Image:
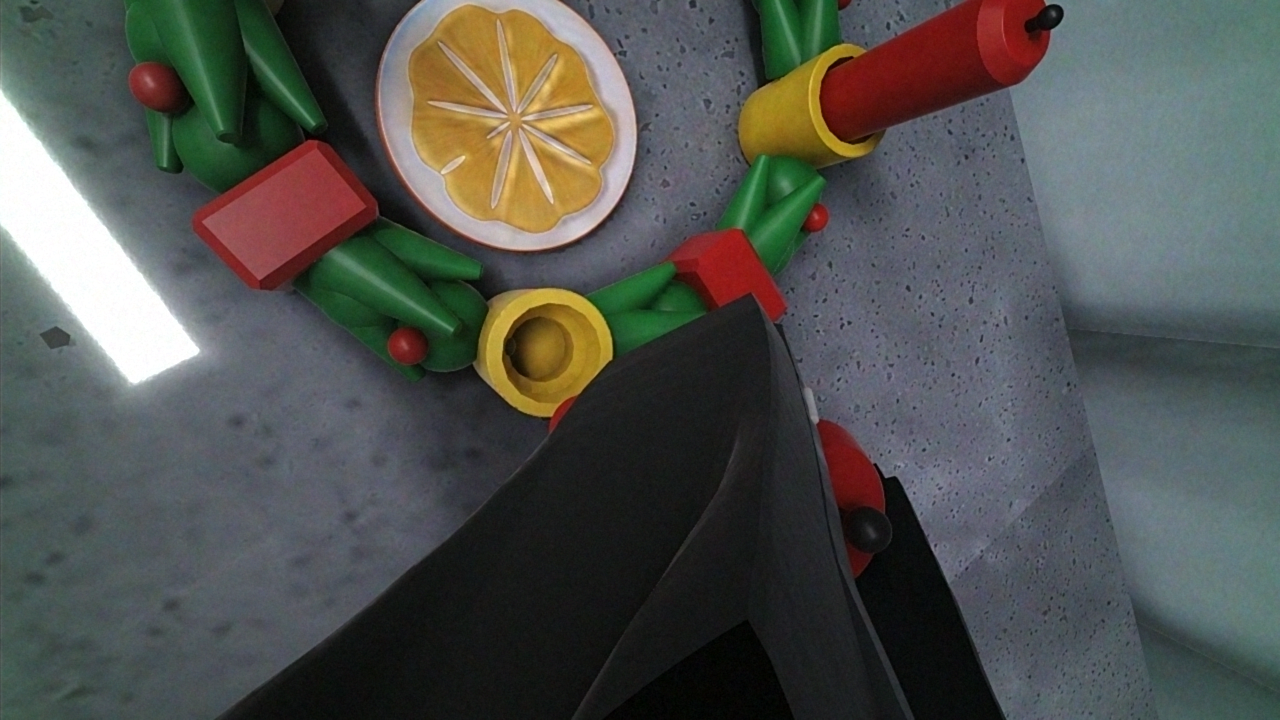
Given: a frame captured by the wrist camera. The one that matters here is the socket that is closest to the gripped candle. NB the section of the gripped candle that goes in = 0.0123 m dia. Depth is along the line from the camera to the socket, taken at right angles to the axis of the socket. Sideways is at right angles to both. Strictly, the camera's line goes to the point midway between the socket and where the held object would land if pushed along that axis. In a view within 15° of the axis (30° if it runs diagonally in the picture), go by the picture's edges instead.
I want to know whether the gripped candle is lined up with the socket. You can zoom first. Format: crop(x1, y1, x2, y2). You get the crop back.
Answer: crop(420, 260, 830, 670)
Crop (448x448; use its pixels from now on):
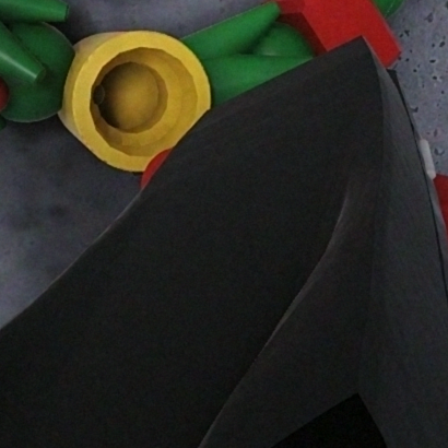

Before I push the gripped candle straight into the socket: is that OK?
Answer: No. Tilt the gripped candle's tail end 6 degrees toward the bottom of the picture, pivoting on its leading end. Move the gripped candle 0.95 cm toward the top of the picture and 0.95 cm nearer to the camera. Then push it straight in.
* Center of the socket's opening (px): (145,102)
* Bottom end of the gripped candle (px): (173,183)
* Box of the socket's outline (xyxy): [89, 47, 197, 156]
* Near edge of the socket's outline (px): (97,74)
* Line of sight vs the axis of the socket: 16 degrees
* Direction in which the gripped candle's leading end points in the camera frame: [-0.45, -0.02, 0.89]
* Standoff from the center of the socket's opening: 0.54 cm
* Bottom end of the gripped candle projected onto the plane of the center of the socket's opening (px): (164,176)
